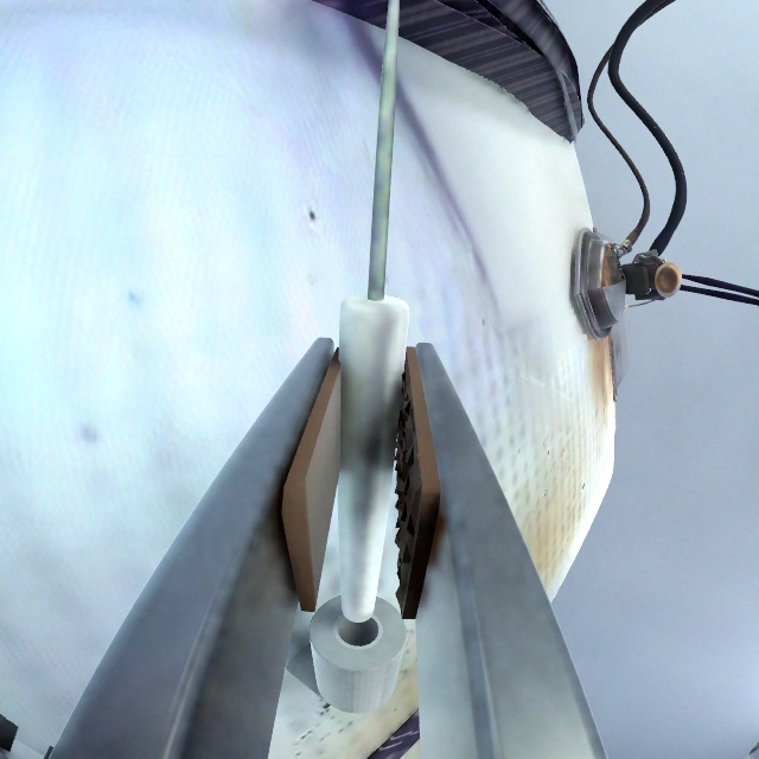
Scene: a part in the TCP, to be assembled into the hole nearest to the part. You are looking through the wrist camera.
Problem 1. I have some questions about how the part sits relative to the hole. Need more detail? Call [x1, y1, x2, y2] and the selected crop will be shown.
[300, 540, 440, 680]
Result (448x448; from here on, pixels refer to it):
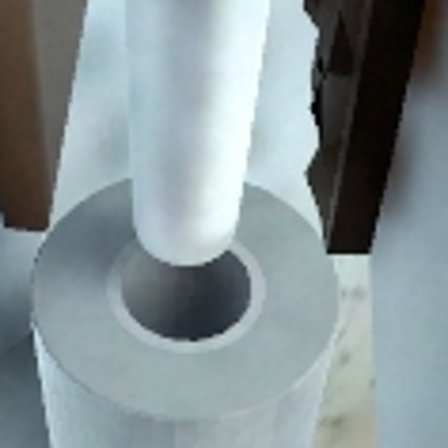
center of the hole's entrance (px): (186, 286)
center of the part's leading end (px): (184, 230)
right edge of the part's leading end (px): (235, 232)
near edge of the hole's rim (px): (184, 341)
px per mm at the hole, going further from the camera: 7.9
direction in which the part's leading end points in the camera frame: [-0.06, 0.91, 0.40]
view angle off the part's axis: 32°
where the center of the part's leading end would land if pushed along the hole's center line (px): (183, 268)

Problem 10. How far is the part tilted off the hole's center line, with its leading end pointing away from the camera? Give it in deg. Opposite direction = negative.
1

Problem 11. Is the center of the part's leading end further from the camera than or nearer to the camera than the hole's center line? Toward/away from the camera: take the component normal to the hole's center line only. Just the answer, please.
further

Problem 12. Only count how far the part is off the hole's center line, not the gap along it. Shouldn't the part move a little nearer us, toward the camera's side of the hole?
Yes
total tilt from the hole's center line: 1°
